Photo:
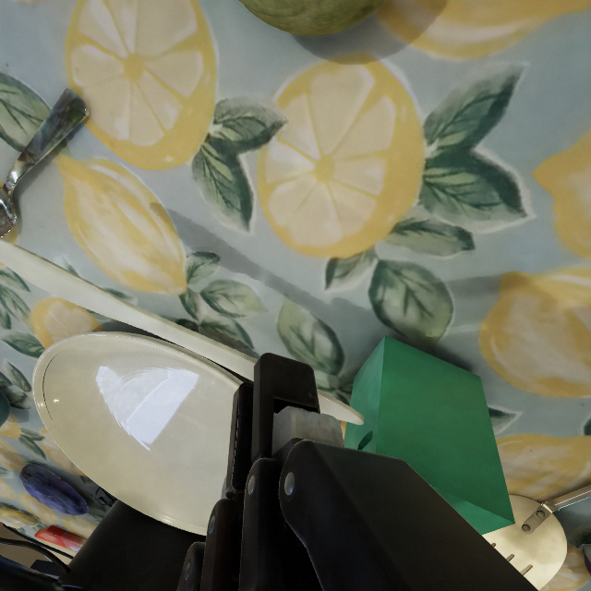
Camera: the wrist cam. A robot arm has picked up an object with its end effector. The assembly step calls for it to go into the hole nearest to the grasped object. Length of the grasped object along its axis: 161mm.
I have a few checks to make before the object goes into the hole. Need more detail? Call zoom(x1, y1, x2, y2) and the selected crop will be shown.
zoom(280, 370, 410, 500)
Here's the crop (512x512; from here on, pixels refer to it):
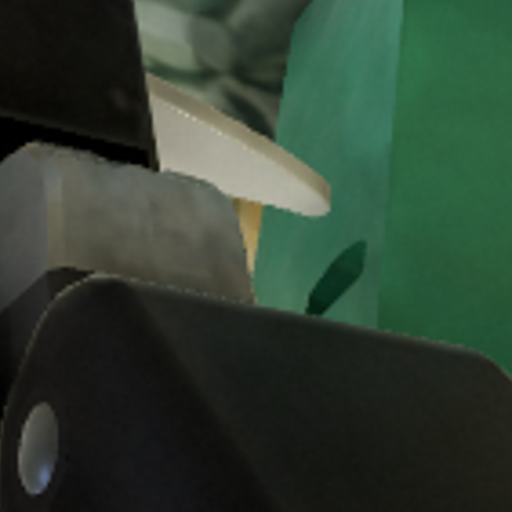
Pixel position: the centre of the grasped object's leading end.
[325, 202]
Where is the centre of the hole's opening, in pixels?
[334, 280]
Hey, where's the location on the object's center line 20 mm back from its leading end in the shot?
[159, 122]
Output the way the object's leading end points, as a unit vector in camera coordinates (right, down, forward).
[0.87, 0.46, 0.15]
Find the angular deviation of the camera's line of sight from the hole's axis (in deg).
71°
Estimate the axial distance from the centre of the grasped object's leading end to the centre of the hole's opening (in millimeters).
5.3 mm
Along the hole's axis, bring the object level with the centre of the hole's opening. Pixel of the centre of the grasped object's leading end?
[373, 223]
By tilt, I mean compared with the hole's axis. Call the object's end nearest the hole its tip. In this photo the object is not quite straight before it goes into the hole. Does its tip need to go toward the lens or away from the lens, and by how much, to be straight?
Toward the lens, 11°
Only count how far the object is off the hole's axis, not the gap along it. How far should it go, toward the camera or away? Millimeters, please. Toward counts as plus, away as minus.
-5.8 mm
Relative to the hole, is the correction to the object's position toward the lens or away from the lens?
Away from the lens
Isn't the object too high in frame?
Yes
